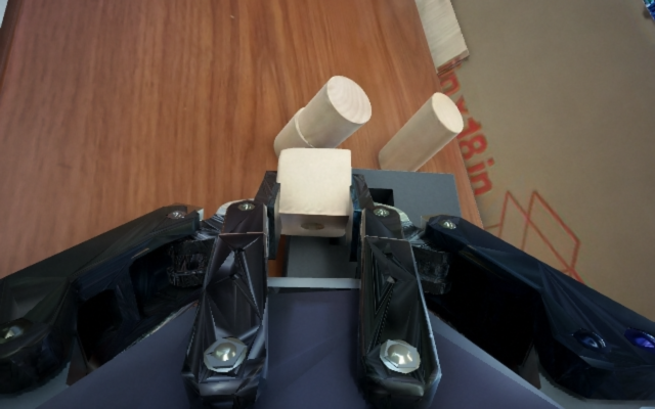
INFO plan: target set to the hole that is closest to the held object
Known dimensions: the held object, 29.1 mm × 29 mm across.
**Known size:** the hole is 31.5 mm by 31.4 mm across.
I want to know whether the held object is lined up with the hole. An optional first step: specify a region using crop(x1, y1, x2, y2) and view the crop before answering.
crop(140, 80, 450, 390)
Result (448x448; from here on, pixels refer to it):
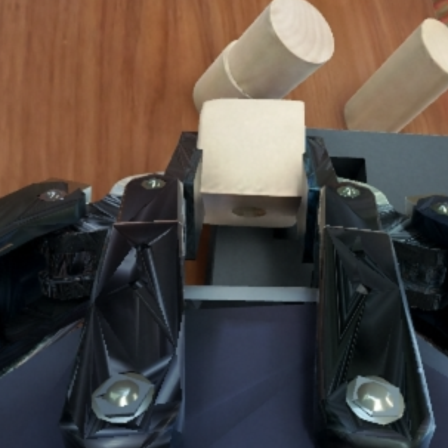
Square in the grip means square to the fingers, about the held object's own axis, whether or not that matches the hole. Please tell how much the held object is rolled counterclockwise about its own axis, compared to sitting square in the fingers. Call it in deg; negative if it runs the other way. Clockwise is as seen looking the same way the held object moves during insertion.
-1
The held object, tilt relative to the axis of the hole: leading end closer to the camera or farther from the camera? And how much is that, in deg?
farther, 7°
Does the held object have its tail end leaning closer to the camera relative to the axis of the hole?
yes
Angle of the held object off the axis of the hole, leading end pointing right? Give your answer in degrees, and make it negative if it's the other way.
-1
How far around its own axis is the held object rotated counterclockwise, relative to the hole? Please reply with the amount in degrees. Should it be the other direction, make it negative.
0
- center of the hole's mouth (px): (321, 196)
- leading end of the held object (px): (249, 183)
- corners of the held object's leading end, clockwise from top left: (208, 141), (294, 145), (293, 228), (201, 224)
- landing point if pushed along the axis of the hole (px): (249, 187)
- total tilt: 7°
